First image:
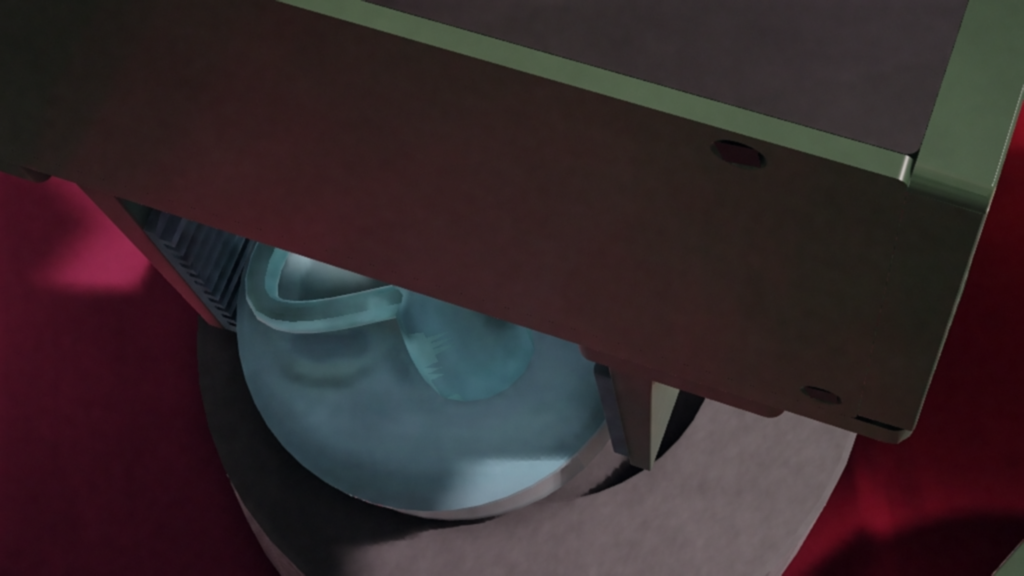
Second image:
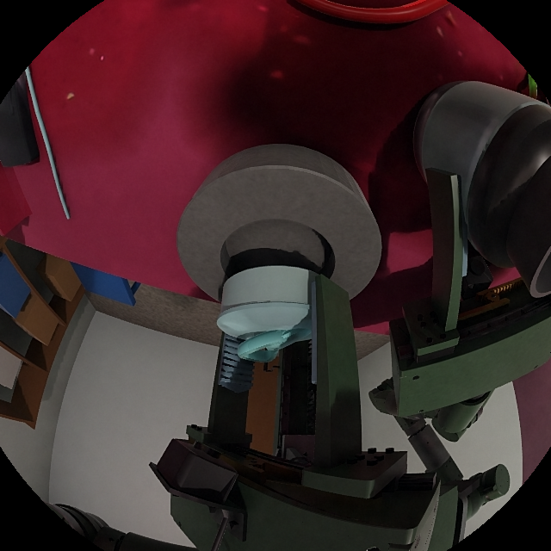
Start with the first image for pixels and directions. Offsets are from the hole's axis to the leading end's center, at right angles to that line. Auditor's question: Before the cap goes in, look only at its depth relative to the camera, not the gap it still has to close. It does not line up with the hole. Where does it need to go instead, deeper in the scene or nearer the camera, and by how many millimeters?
Deeper in the scene, 6 mm

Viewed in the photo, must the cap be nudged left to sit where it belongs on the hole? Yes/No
No

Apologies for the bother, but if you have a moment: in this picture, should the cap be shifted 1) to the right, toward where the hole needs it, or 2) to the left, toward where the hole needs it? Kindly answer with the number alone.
1

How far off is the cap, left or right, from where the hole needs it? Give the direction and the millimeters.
13 mm left

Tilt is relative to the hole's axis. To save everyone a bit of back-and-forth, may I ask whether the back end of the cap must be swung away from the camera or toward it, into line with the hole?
Away

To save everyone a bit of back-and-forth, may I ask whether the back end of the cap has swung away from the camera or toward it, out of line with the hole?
Toward

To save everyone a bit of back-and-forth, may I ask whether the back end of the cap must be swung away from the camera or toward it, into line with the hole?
Away

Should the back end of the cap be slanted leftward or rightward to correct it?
It should be slanted rightward.

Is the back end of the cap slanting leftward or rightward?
It slants leftward.

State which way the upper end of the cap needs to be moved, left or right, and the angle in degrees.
Right, 9.1 degrees
